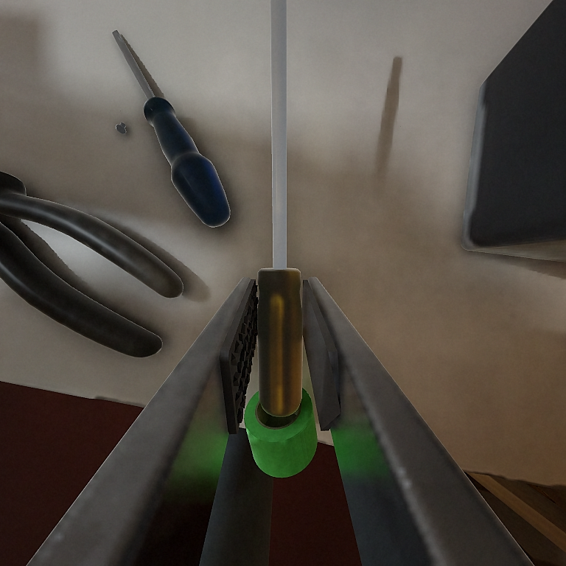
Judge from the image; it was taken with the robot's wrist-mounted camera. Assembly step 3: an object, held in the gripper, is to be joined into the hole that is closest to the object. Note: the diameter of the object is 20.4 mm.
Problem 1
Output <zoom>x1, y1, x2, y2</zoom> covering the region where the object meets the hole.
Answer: <zoom>210, 300, 410, 500</zoom>
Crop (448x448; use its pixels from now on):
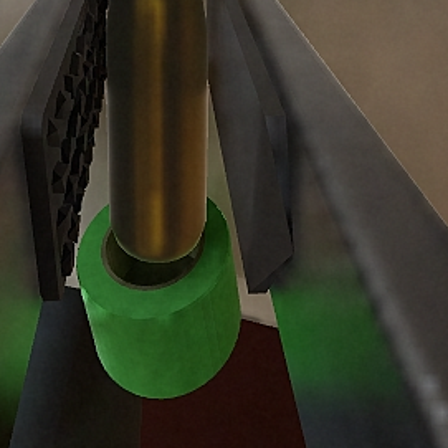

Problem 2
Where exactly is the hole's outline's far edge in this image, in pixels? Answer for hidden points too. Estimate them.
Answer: (145, 204)

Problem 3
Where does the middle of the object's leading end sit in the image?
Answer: (158, 235)

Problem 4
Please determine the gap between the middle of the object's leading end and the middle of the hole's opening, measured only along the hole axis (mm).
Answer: 3.2 mm

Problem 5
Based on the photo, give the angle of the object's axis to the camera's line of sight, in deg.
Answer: 50 degrees

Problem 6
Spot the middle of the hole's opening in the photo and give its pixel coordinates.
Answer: (152, 240)

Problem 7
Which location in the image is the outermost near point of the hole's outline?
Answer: (161, 284)

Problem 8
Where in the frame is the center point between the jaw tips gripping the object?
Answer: (156, 9)

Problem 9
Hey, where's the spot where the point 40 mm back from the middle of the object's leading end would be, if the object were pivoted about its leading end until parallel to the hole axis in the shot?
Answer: (124, 67)

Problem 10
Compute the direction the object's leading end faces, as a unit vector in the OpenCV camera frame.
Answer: [0.01, 0.99, 0.16]

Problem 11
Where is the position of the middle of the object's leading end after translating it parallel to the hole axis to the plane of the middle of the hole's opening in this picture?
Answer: (160, 247)

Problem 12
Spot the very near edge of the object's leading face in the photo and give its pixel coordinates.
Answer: (165, 268)

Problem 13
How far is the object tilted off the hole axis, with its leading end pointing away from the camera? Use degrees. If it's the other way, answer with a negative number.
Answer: -5

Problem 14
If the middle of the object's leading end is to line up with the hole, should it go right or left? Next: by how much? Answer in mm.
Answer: left, 1.3 mm

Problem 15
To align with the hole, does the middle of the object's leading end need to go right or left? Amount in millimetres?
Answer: left, 1.3 mm

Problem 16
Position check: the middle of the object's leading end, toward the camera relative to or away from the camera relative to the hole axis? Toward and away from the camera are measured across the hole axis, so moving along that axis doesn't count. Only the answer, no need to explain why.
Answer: toward

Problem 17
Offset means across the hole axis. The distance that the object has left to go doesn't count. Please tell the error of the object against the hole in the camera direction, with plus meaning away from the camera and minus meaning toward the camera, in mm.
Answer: -2.2 mm
